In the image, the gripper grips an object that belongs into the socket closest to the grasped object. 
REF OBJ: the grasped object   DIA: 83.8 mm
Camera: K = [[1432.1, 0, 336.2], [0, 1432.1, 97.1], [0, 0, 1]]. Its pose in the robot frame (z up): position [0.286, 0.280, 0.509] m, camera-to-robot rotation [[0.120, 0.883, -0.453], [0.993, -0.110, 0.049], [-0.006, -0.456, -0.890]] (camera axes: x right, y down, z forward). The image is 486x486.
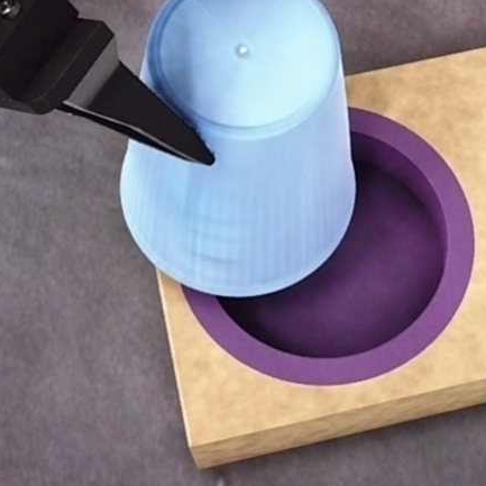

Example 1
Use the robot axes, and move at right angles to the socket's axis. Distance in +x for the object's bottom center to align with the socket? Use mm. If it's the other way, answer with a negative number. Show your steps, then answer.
Move right ≈ 28.5 mm, along [0.01, 1.00, 0.00]
Move away from the camera ≈ -22.5 mm, along [-1.00, 0.01, 0.00]
x: 28.5 × 0.01 + -22.5 × -1.0 = 22.8 mm
Answer: +22.8
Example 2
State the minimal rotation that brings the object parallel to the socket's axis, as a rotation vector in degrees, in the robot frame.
[4, -2, 0]
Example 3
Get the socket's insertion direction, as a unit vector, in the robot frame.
[0.00, 0.00, -1.00]
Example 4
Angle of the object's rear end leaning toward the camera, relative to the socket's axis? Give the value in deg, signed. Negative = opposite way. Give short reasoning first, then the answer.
If it were straight, the object would be seen about 24° from end-on
It's seen about 22° from end-on
Its rear end leans 24 - 22 = 2° toward the camera, so its bottom points away from the camera
Answer: +2
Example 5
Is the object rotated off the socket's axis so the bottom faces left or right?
Left
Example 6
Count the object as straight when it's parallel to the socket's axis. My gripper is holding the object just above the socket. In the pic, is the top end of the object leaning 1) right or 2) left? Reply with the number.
1
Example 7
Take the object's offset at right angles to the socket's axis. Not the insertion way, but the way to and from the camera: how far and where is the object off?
22.5 mm too far from the camera
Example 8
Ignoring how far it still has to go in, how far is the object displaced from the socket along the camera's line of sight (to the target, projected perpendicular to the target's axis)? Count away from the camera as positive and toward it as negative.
+22.5 mm
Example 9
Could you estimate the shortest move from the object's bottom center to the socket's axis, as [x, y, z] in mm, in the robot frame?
[22.6, 28.4, 0.0]
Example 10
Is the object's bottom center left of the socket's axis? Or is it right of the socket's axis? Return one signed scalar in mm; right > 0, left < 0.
-28.5
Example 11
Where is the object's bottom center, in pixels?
(238, 185)
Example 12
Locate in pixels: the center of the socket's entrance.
(324, 238)
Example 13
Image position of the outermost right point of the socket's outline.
(446, 225)
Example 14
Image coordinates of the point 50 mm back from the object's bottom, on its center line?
(240, 128)
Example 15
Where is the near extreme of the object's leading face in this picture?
(248, 297)
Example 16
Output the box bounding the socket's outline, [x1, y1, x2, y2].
[202, 128, 447, 358]
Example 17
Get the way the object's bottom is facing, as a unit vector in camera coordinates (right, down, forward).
[-0.07, 0.42, 0.90]
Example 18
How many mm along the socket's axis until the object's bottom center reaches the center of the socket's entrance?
4.0 mm
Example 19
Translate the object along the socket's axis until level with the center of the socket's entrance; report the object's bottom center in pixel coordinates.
(239, 189)
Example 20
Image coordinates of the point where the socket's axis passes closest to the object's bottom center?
(324, 234)
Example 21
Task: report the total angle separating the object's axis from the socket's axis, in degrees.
5°
